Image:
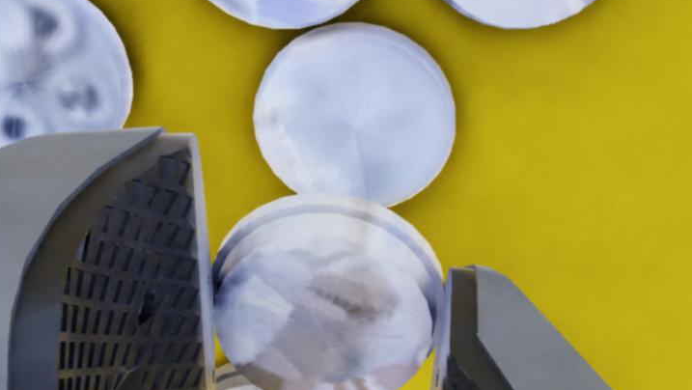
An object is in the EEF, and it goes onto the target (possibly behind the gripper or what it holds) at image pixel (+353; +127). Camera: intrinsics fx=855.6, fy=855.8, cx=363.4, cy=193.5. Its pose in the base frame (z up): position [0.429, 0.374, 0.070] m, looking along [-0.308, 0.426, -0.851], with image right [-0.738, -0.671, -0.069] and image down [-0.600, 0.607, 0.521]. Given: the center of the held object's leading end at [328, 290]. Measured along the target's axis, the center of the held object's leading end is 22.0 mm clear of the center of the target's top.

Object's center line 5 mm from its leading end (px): [323, 318]
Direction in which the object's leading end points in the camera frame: [0.07, -0.51, 0.86]
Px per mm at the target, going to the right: 7.9
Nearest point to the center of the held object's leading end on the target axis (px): [337, 222]
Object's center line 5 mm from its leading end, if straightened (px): [323, 319]
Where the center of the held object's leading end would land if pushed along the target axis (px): [345, 188]

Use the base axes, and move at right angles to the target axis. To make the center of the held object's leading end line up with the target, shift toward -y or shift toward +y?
-y

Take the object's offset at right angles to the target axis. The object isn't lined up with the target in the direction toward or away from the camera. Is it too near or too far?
Too far

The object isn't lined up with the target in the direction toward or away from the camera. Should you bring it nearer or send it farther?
Nearer

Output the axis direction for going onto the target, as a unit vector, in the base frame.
[0.00, 0.00, -1.00]

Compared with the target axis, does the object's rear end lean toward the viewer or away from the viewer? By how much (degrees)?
1° toward

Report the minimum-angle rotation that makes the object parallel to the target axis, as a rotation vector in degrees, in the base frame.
[-1, -1, 0]
